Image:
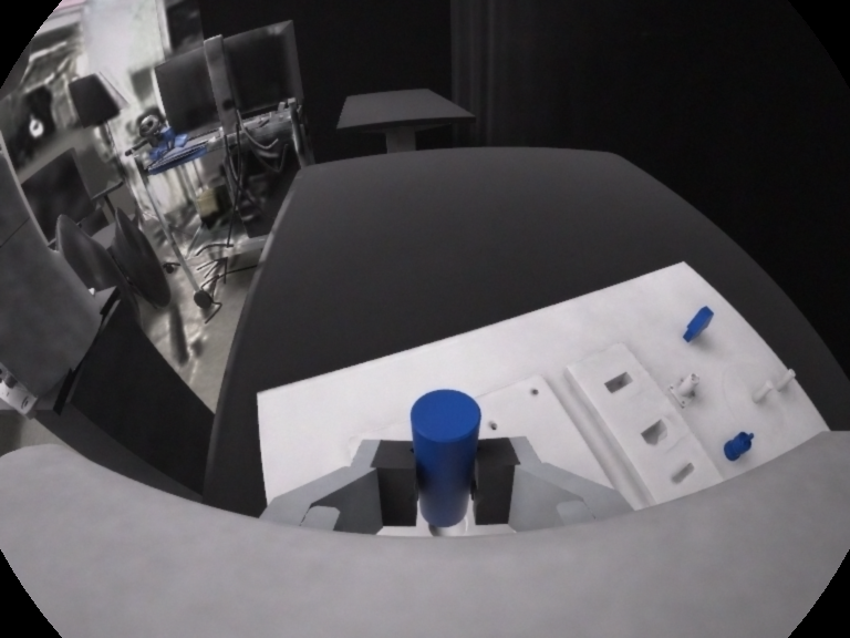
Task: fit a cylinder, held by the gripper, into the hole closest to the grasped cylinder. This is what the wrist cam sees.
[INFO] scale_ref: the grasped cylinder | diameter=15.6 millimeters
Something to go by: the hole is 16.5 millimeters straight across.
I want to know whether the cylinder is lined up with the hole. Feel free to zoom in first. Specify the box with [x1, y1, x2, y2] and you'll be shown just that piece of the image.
[330, 410, 530, 610]
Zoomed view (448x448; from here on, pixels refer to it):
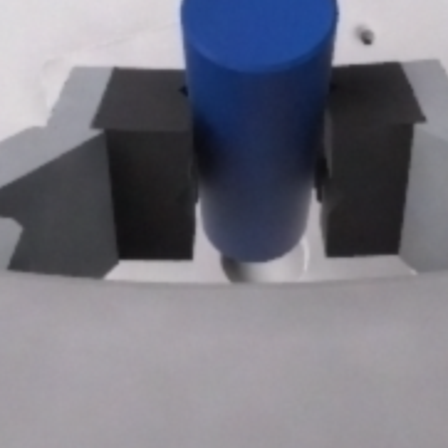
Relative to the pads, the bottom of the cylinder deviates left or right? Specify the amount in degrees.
0 degrees
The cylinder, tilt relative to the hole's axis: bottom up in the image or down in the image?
Down
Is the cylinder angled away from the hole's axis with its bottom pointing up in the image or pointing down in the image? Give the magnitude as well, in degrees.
13 degrees down
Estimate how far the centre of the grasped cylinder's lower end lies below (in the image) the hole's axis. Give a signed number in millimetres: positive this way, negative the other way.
-0.2
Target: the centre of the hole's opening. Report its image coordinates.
x=264, y=253
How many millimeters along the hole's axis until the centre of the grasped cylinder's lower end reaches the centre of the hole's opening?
Hard to tell from nearly end-on: about 25 to 41 mm. A side view would settle it.
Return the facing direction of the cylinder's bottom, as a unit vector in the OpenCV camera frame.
[0.03, 0.84, 0.54]
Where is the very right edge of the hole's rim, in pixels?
x=308, y=252
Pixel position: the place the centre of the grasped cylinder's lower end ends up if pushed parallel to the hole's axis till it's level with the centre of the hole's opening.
x=251, y=253
